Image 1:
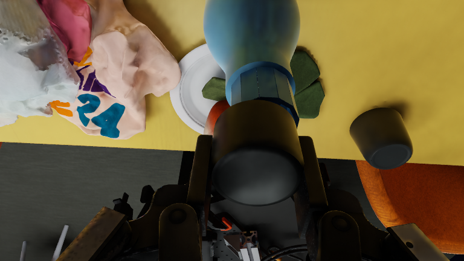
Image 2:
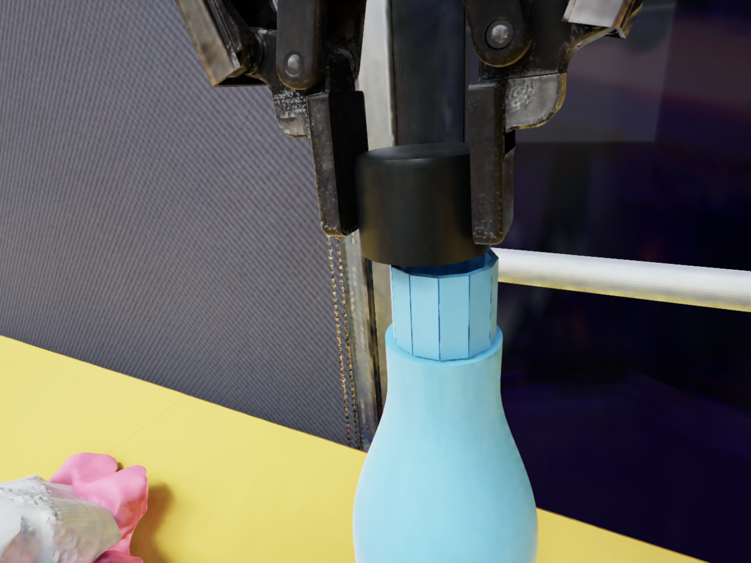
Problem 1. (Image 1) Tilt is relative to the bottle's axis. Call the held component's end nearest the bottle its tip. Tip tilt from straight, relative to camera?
3° away from the camera.
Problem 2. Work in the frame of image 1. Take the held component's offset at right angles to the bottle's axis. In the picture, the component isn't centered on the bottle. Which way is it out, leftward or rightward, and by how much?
Leftward, 5 mm
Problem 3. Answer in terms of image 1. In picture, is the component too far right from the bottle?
No
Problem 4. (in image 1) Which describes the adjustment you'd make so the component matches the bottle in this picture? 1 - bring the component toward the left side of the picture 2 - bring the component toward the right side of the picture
2
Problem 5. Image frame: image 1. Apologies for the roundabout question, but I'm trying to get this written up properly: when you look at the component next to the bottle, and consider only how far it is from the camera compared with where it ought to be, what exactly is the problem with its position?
It's too far from the camera
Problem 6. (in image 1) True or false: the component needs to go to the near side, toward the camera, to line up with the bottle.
True
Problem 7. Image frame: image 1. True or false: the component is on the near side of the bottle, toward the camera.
False
